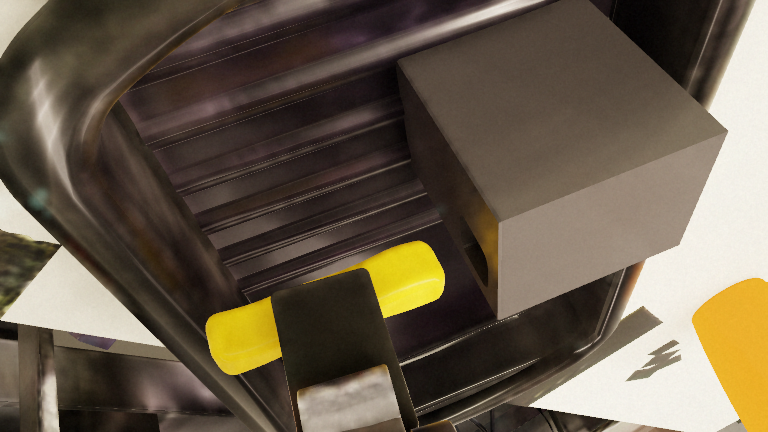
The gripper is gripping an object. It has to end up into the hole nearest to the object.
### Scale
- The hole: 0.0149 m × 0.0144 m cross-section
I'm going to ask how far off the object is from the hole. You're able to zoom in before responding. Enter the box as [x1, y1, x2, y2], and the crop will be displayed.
[350, 160, 510, 320]
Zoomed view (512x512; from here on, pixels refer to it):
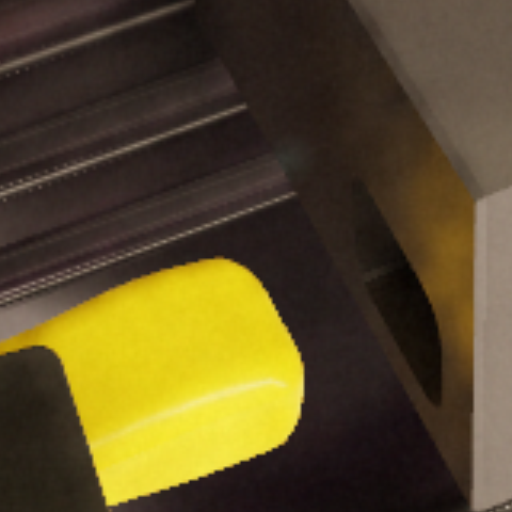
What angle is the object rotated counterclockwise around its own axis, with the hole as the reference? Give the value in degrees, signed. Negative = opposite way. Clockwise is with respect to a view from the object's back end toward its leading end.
-6
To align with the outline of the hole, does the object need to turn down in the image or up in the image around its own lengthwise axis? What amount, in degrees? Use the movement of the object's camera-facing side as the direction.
up, 6°
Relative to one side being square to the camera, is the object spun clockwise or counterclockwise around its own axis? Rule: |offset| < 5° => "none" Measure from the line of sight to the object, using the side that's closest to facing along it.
counterclockwise
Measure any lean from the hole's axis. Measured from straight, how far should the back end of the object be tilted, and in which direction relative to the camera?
4°, away from the camera
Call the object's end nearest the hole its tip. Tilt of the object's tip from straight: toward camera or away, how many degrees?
Away, 4°
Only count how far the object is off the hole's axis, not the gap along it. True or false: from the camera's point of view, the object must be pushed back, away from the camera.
False
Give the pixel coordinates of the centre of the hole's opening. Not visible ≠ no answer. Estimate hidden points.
[396, 293]
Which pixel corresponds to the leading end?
[283, 339]
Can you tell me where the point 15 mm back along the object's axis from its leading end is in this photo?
[89, 412]
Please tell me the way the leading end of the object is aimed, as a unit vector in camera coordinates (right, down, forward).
[0.93, -0.33, 0.16]
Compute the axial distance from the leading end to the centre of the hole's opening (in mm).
8.3 mm
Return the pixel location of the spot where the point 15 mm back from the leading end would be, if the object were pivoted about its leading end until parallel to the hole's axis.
[89, 417]
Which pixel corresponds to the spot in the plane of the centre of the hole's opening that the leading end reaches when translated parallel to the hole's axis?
[388, 296]
